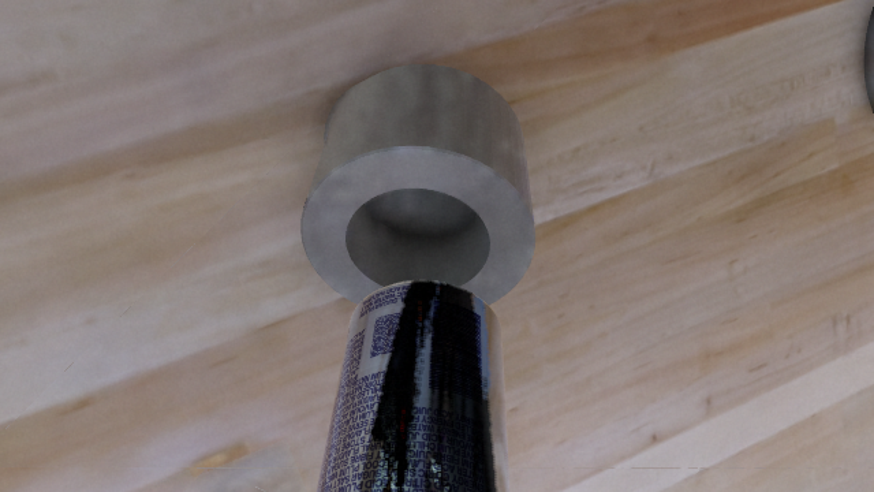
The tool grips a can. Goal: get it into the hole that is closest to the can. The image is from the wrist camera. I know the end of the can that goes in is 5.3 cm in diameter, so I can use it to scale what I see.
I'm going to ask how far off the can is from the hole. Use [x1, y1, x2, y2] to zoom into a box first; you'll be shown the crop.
[150, 2, 640, 492]
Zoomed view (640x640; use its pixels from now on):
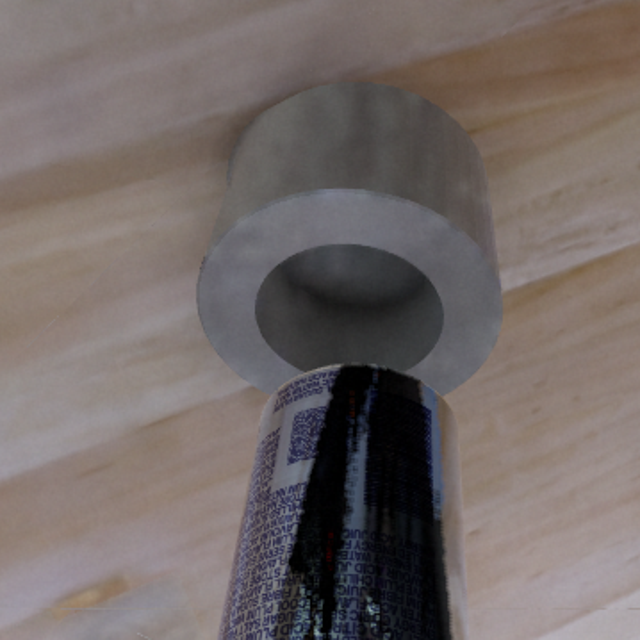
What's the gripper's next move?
Move the can 6 mm left and 7 mm to the near side. Then guide it straight in.
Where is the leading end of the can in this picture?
(360, 418)
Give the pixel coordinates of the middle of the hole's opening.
(349, 318)
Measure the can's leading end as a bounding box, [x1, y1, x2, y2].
[275, 359, 445, 470]
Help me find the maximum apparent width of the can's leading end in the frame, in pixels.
171 px
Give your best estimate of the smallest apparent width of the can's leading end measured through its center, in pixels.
111 px
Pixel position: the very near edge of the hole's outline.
(354, 244)
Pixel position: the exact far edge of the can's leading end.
(355, 470)
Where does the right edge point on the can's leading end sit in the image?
(445, 425)
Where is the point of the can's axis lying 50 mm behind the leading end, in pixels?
(347, 590)
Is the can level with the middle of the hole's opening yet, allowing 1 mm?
no
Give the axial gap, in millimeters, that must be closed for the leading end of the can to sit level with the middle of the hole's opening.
32 mm
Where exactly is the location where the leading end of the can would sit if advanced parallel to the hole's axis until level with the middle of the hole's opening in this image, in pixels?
(366, 336)
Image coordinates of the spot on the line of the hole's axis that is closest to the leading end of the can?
(341, 401)
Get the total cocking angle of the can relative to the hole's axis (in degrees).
1 degree
